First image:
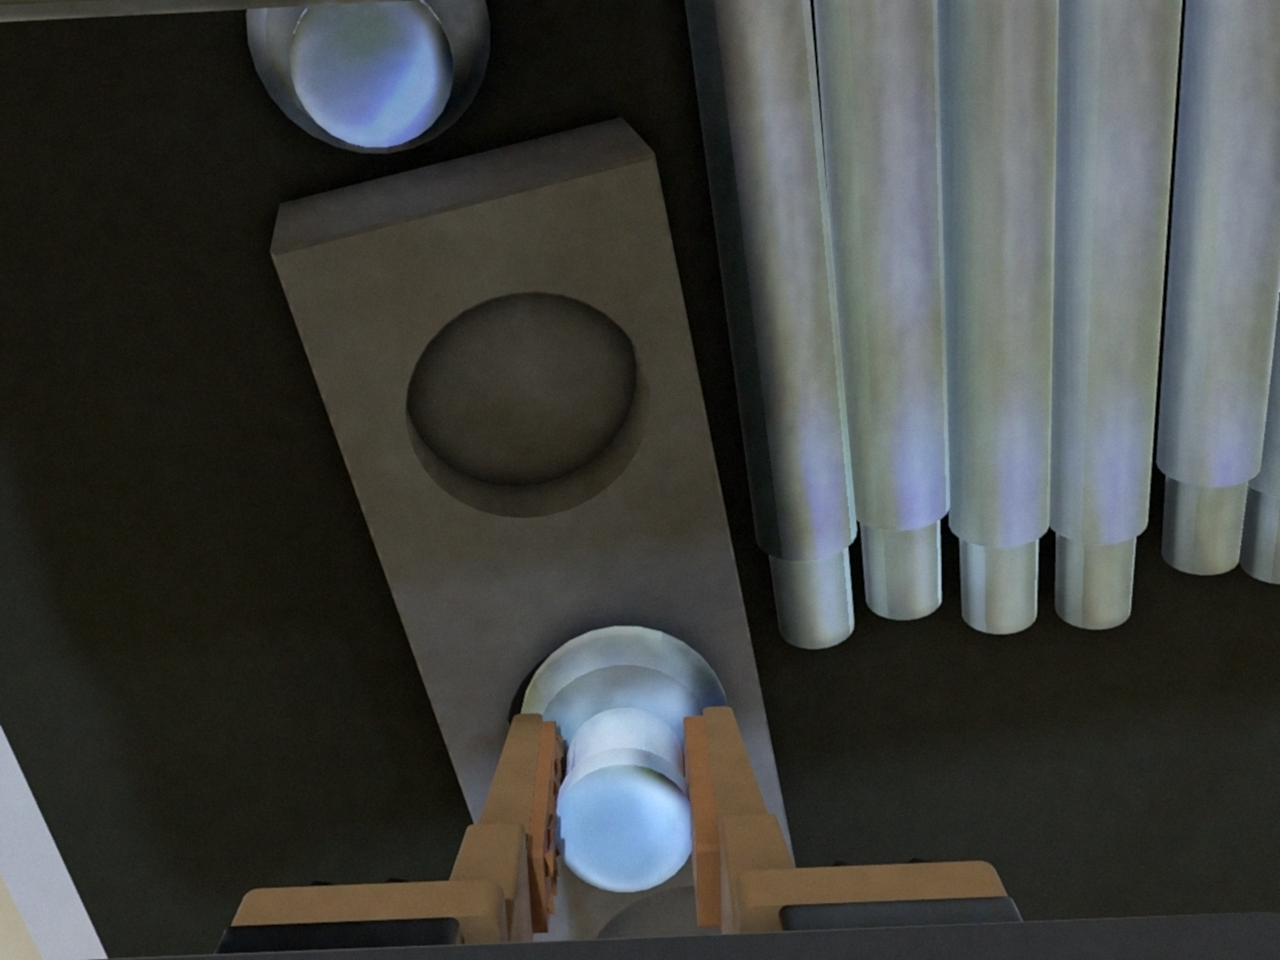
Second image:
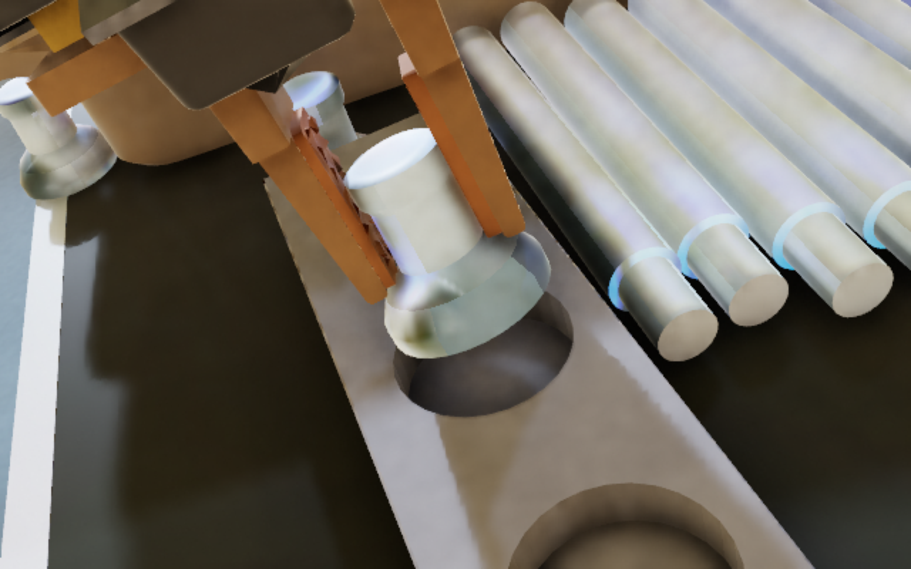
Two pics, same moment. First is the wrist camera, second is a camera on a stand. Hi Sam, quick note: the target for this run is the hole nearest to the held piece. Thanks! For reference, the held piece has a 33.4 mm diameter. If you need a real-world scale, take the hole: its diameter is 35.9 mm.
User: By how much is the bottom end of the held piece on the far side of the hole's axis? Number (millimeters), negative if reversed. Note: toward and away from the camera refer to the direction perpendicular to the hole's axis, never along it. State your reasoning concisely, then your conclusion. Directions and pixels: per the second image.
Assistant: The second image: leading end at [471, 300], hole at [481, 345]
The first image: leading end at [625, 723], hole at [614, 719]
Let g be the gap along the axis, d the offset away from the second image's camera, and s the offset to the right in the second image
s ≈ 0.8 mm
In the second image it looks 8.8 mm out along the axis: 0.72 g + 0.69 d = 8.8
In the first image it looks 1.2 mm out along the axis: 0.62 g - 0.77 d + 0.12 s = 1.2
Solving: g = 7.7 mm, d = 4.7 mm
Answer: +4.7
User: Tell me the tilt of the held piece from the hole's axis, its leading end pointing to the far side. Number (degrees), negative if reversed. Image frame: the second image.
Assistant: -13
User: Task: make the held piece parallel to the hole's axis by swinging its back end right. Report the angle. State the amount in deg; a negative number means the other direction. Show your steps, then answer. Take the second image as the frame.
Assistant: Leading end at [471, 300]
30 mm back along its center line: [398, 171]
If it were straight, that would be at [429, 177]
The difference has a component of 28.0 px left
At about 5.65 px/mm, that's 28.0 / 5.65 = 5.0 mm
Its back end leans asin(5.0 / 30) = 10° that way, so its leading end points right
Answer: +10
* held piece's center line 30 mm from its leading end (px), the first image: [625, 818]
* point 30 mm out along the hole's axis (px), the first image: [649, 842]
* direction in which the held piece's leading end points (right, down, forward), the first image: [-0.01, -0.25, 0.97]
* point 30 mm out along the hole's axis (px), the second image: [442, 228]
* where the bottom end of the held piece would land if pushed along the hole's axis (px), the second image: [480, 328]
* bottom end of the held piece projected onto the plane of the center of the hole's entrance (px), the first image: [616, 695]
